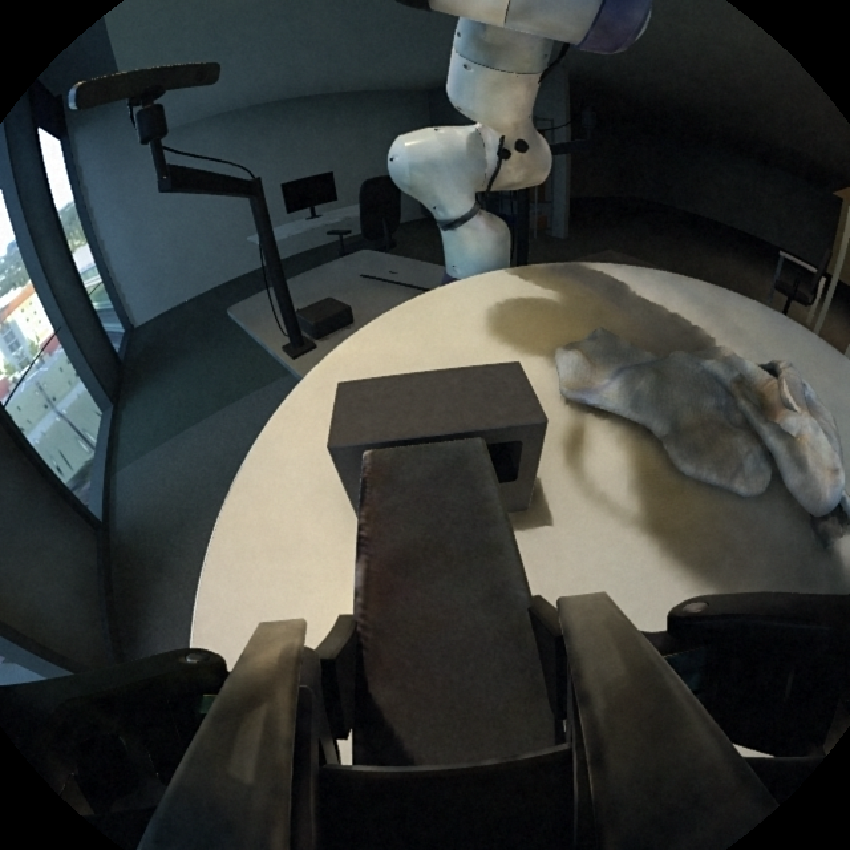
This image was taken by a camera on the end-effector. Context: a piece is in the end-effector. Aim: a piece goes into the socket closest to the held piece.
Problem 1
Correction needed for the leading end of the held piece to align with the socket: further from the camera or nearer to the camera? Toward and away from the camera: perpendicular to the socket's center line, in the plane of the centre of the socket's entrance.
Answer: Further
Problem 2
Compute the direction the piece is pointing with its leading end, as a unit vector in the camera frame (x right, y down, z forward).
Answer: [-0.07, -0.59, 0.80]
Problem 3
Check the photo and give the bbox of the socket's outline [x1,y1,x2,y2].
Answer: [405, 439, 523, 494]
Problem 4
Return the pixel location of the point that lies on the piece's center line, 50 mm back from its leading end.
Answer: (437, 566)
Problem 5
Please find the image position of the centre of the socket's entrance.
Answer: (465, 468)
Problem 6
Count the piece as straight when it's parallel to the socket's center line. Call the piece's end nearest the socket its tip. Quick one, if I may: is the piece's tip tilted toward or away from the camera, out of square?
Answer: Away
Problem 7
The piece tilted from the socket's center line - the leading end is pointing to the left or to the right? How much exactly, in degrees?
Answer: Left, 1°
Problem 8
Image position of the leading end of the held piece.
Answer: (426, 465)
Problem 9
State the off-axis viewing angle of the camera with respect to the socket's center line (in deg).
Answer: 51°
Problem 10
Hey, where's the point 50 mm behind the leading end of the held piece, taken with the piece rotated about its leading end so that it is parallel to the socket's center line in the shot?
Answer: (438, 574)
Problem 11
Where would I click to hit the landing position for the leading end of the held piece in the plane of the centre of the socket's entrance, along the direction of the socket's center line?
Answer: (424, 450)
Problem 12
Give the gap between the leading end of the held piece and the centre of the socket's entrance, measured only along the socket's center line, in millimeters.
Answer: 9 mm
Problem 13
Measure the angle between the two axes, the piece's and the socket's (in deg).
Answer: 6°
